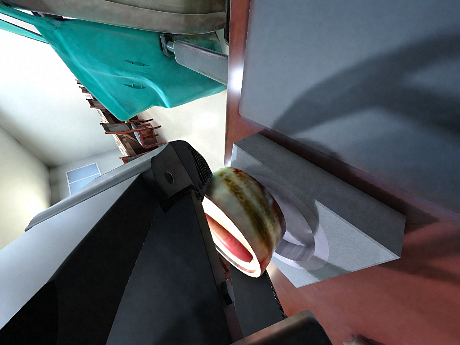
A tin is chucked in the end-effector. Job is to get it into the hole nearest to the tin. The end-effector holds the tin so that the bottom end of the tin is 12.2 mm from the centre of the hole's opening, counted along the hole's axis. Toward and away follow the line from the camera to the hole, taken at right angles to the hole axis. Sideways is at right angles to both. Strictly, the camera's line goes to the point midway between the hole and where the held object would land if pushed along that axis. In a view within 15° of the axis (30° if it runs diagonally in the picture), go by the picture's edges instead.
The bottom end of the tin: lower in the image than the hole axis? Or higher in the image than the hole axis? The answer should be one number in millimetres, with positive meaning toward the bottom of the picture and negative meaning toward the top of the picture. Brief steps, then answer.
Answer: Leading end at [243, 204], hole at [267, 221]
Gap along the axis ≈ 12.2 mm
Pushed straight in, it lands at [252, 197]
Its miss has a component of 28.4 px toward the top of the picture
Scale that way ≈ 1.17 px/mm
Offset = 28.4 / 1.17 = 24.3 mm
=> -24.3
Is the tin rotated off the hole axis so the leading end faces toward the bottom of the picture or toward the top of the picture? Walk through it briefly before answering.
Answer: Leading end at [243, 204]
30 mm back along its center line: [218, 230]
If it were straight, that would be at [215, 226]
The difference has a component of 4.0 px toward the bottom of the picture
At about 1.37 px/mm, that's 4.0 / 1.37 = 2.9 mm
Its rear end leans asin(2.9 / 30) = 6° that way, so its leading end points toward the top of the picture
=> up
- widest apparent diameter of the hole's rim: 99 px
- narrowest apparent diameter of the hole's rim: 48 px
